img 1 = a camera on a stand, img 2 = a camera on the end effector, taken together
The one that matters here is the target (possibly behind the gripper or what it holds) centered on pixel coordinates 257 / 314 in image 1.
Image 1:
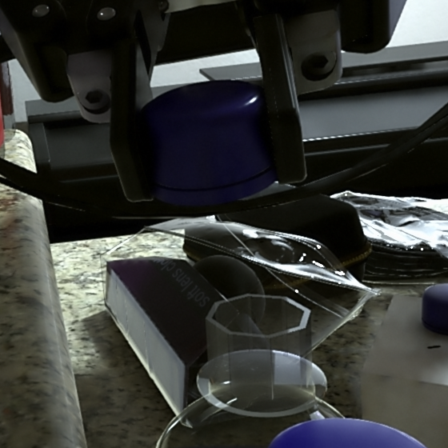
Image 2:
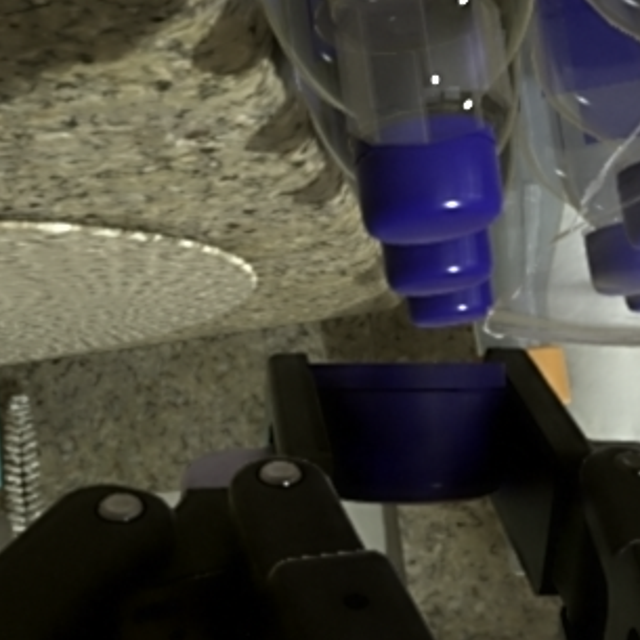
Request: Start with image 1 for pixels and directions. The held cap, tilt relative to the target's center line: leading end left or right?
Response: Right

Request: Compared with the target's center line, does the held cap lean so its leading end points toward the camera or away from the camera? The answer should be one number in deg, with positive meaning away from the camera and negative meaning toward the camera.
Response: +7

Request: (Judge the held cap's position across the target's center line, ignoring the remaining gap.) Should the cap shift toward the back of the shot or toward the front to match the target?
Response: Toward the back

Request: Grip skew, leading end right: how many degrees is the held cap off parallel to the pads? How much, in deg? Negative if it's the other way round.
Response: 0

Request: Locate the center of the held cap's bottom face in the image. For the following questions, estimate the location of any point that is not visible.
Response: x=214, y=177

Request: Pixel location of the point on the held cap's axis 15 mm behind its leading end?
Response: x=204, y=117

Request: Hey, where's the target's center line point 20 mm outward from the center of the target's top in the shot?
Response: x=254, y=238

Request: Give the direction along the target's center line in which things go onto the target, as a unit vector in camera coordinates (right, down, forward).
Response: [0.10, 0.97, 0.24]

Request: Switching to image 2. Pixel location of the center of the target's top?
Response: x=430, y=118

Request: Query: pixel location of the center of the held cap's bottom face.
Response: x=403, y=362

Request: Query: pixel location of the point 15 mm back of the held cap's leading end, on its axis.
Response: x=403, y=461

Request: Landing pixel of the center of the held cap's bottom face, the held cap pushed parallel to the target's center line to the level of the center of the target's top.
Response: x=371, y=132

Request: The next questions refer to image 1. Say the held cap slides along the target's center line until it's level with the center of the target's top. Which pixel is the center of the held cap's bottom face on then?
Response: x=222, y=321
